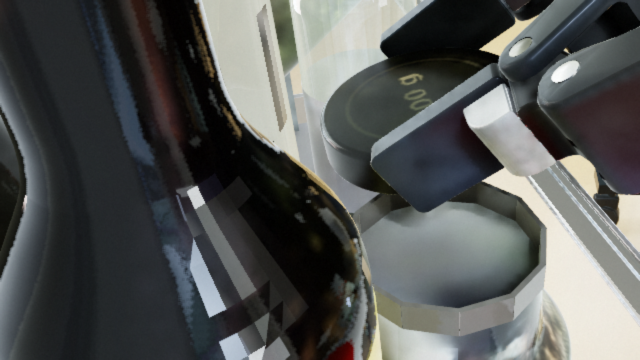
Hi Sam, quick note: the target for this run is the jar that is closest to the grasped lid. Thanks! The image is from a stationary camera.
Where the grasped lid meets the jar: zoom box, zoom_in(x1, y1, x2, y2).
zoom_in(260, 10, 610, 360)
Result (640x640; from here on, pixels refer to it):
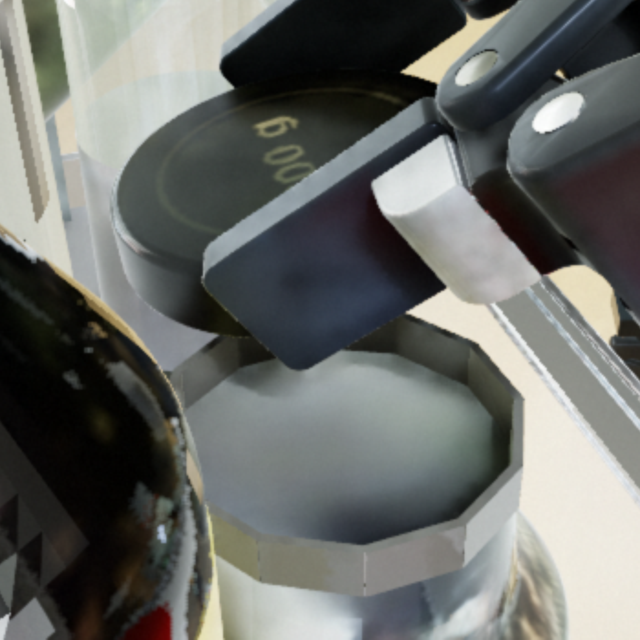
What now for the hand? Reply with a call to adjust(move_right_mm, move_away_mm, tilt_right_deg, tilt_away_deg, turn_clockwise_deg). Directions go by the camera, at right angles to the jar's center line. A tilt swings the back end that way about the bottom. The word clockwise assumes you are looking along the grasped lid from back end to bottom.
adjust(4.0, -32.3, 7, 1, 0)
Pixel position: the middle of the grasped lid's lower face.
(303,221)
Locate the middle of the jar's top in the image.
(335,412)
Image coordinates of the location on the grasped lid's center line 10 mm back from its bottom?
(293,168)
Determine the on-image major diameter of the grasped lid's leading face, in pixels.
379
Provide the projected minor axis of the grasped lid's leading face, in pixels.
206
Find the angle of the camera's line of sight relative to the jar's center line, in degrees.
49
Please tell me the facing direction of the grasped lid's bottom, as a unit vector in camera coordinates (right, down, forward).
[0.25, 0.78, 0.57]
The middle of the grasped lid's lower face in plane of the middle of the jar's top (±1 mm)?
no
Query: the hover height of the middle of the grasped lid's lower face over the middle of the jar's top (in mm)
11.8
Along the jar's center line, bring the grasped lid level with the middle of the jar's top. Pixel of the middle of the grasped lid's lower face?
(305,282)
